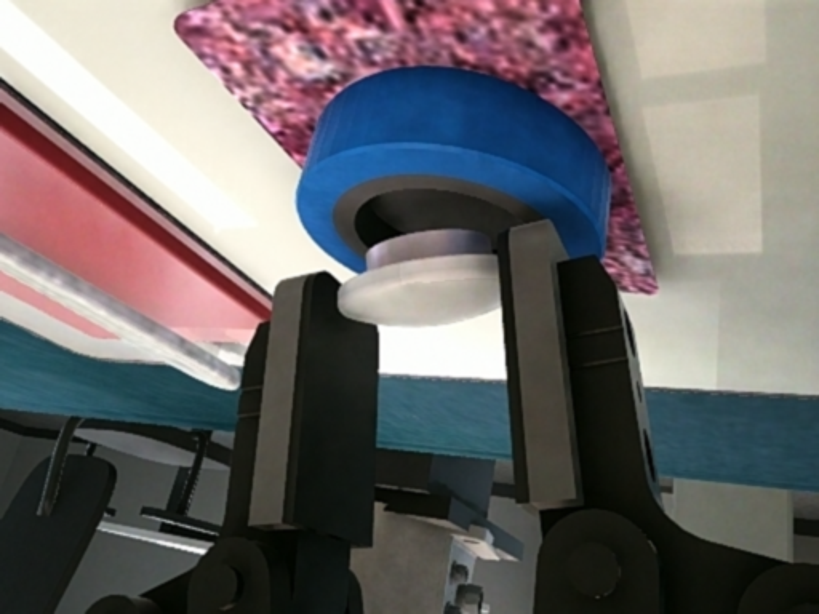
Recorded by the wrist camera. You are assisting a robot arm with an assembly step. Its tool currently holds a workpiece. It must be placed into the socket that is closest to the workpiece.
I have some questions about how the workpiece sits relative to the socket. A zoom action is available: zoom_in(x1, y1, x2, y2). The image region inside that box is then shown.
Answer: zoom_in(170, 0, 550, 380)
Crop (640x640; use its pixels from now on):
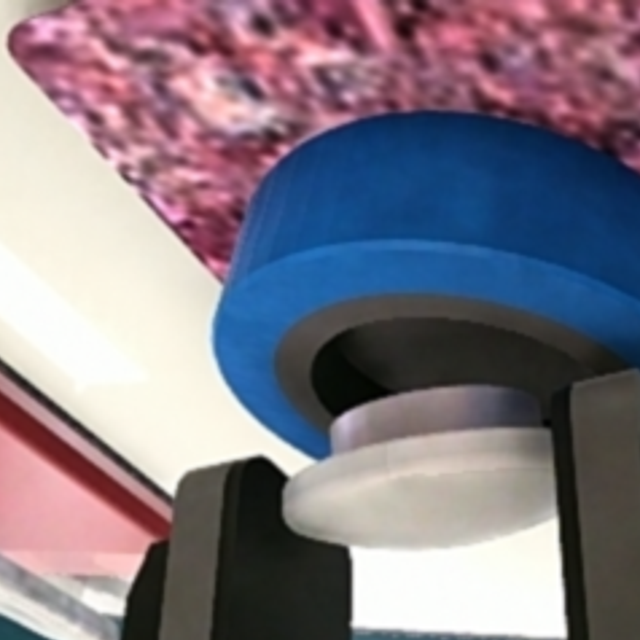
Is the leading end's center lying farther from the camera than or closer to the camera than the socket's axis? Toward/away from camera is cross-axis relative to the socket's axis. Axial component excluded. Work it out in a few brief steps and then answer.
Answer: Leading end at [434, 419], socket at [463, 405]
Gap along the axis ≈ 4.6 mm
Pushed straight in, it lands at [443, 376]
Its miss has a component of 24.8 px closer to the camera
Scale that way ≈ 5.1 px/mm
Offset = 24.8 / 5.1 = 4.9 mm
=> closer
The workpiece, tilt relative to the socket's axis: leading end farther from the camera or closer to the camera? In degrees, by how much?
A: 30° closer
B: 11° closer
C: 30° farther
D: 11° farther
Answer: B
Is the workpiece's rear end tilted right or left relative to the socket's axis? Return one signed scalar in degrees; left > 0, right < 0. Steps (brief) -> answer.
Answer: Leading end at [434, 419]
10 mm back along its center line: [448, 526]
If it were straight, that would be at [413, 518]
The difference has a component of 35.8 px right
At about 11.26 px/mm, that's 35.8 / 11.26 = 3.2 mm
Its rear end leans asin(3.2 / 10) = 19° that way, so its leading end points left
=> -19
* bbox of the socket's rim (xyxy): [311, 317, 621, 477]
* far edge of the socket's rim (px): [449, 470]
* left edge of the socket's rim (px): [310, 374]
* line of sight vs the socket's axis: 62°
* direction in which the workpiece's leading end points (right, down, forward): [-0.12, -0.97, 0.20]
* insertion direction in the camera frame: [0.20, -0.90, 0.38]
